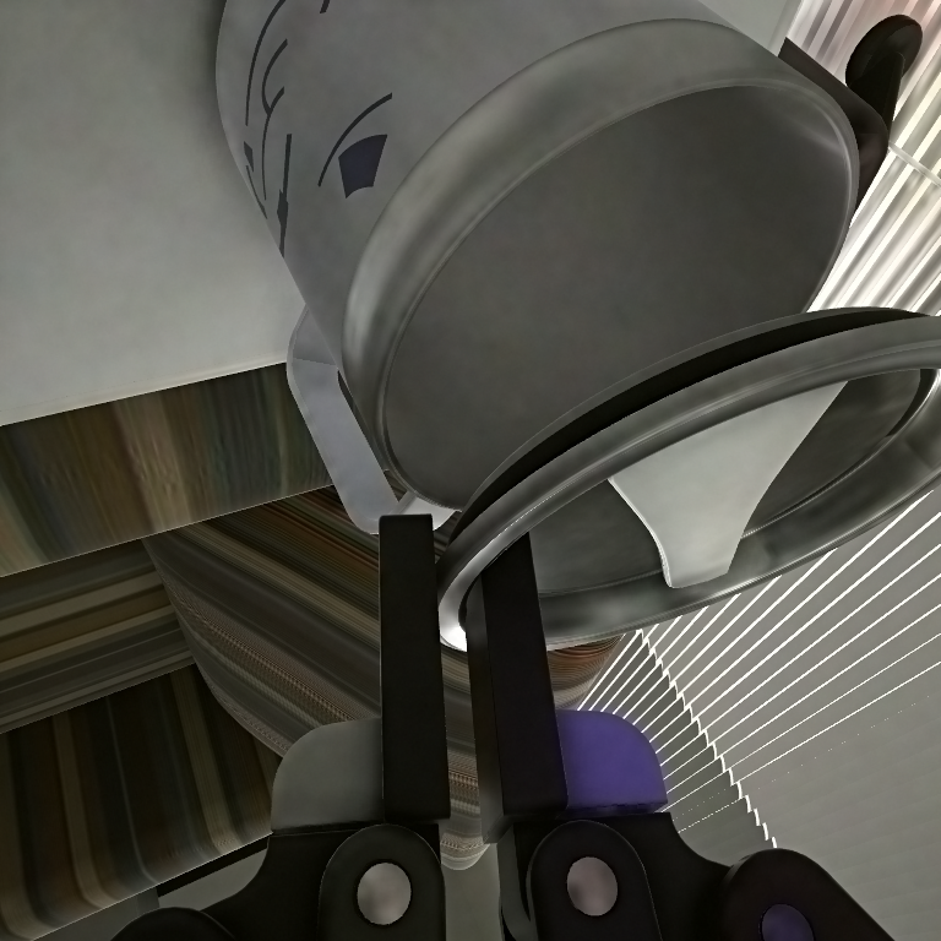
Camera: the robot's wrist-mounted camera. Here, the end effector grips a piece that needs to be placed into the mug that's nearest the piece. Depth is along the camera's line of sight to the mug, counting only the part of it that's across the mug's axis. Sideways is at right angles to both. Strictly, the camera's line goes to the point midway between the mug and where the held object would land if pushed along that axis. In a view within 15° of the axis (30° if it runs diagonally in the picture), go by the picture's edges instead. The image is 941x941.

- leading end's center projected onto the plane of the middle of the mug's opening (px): (609, 382)

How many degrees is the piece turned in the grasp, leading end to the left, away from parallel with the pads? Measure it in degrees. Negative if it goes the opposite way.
13

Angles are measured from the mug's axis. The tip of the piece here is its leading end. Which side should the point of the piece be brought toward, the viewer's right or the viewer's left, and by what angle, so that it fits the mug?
The viewer's left, 10°

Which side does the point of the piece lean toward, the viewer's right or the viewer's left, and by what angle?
The viewer's right, 10°

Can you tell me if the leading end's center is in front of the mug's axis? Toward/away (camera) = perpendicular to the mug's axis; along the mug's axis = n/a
no

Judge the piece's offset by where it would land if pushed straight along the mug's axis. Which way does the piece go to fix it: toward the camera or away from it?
Toward the camera, 6.1 mm.
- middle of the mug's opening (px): (624, 347)
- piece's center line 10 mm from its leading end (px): (713, 535)

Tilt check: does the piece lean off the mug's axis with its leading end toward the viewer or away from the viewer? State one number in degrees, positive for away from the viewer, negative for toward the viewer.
0

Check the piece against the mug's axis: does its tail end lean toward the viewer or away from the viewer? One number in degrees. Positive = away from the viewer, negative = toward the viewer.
0
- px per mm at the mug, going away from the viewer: 3.1
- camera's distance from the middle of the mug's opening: 12.7 cm
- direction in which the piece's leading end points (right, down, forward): [-0.30, -0.84, 0.46]
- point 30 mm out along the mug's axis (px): (734, 481)
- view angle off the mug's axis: 58°
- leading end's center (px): (685, 480)
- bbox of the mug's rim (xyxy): [387, 88, 851, 507]
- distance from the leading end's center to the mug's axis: 8.3 mm
